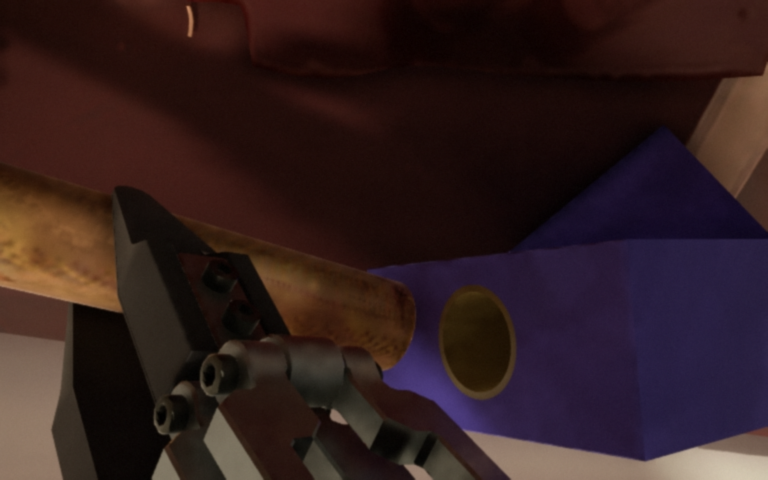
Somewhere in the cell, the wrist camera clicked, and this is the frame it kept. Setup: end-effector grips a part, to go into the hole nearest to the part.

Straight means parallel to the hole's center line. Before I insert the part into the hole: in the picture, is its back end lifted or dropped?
Lifted
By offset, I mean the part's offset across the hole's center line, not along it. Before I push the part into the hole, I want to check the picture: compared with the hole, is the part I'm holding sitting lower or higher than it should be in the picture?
higher
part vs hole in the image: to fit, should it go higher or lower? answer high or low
low
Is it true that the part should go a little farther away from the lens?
No
